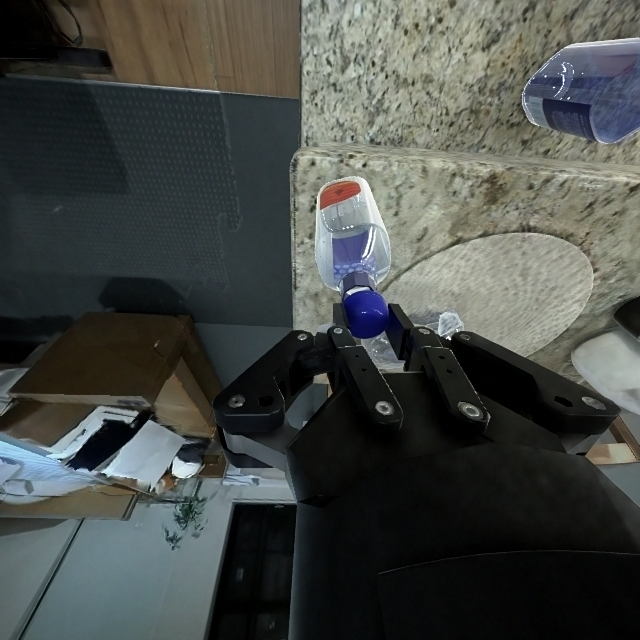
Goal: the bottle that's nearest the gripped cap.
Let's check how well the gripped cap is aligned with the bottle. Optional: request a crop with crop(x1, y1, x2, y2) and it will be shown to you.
crop(320, 250, 420, 350)
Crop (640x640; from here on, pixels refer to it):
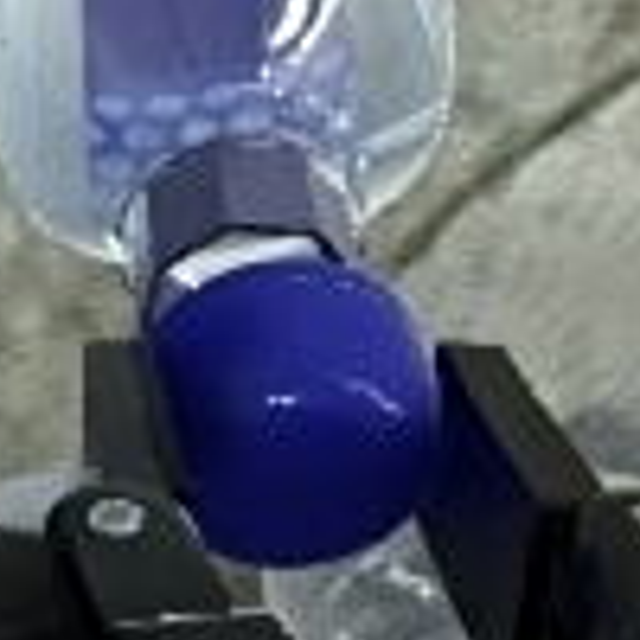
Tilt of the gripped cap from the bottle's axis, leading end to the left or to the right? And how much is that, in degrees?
0.9 degrees left
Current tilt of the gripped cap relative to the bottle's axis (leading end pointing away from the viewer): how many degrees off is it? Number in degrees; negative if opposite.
-0.3
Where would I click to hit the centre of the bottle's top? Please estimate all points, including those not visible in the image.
(250,311)
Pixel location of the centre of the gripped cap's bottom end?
(275,358)
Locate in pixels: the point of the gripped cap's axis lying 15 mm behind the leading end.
(293,455)
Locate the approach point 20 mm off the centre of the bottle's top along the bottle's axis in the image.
(269,434)
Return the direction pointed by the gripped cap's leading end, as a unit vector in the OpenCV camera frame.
[-0.01, -0.72, 0.70]
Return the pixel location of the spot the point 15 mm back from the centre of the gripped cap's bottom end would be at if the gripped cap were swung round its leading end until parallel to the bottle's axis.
(291,455)
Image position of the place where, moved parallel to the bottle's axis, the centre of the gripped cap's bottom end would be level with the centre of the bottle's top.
(266,308)
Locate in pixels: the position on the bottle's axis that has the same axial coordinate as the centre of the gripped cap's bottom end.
(258,361)
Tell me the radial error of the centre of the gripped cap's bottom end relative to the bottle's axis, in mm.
1.9
